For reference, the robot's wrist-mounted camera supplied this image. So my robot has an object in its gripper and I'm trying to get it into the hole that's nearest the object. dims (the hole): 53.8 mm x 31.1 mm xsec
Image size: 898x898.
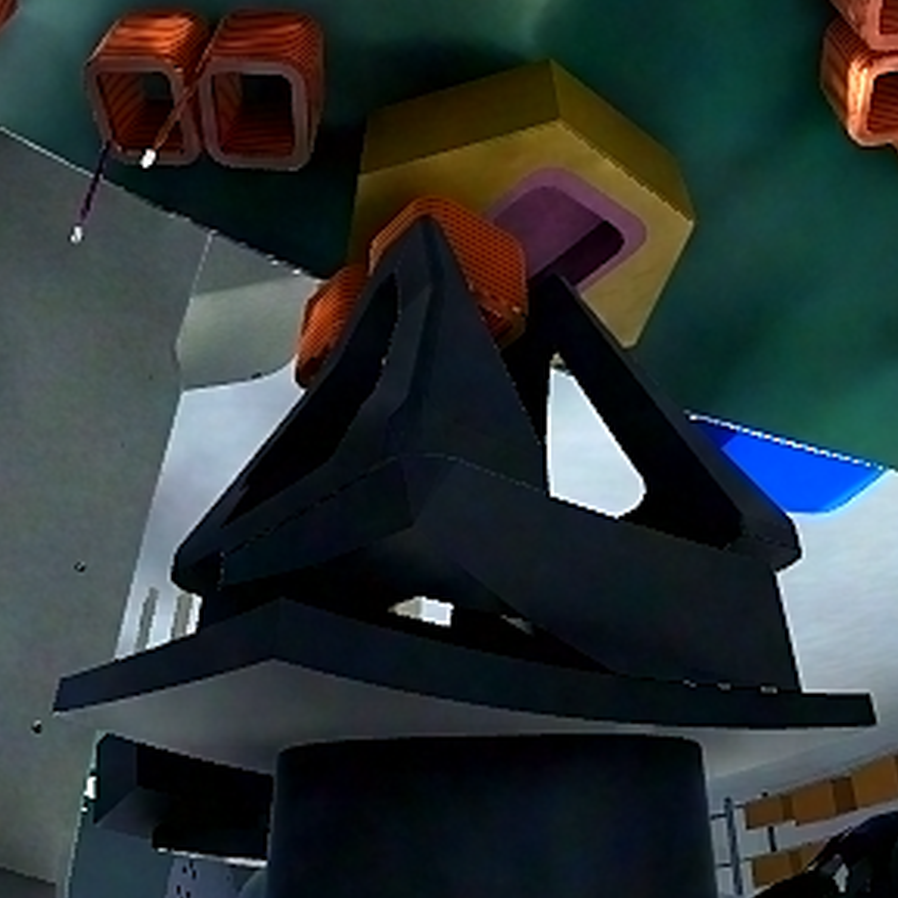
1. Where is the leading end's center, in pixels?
[409, 281]

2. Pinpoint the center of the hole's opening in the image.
[512, 273]

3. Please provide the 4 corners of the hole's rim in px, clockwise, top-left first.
[394, 301], [543, 177], [635, 240], [485, 351]

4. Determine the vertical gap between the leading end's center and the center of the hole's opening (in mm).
7.7

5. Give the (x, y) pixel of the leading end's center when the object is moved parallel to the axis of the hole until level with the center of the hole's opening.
[411, 258]

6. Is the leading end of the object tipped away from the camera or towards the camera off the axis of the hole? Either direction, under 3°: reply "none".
none

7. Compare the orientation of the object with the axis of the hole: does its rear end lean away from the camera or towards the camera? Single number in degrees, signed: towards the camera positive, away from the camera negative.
0

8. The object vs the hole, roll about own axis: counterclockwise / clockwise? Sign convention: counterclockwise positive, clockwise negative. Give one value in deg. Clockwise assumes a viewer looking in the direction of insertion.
1

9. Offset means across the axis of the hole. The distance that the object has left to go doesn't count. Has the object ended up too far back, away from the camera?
No

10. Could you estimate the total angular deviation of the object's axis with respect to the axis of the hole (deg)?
1
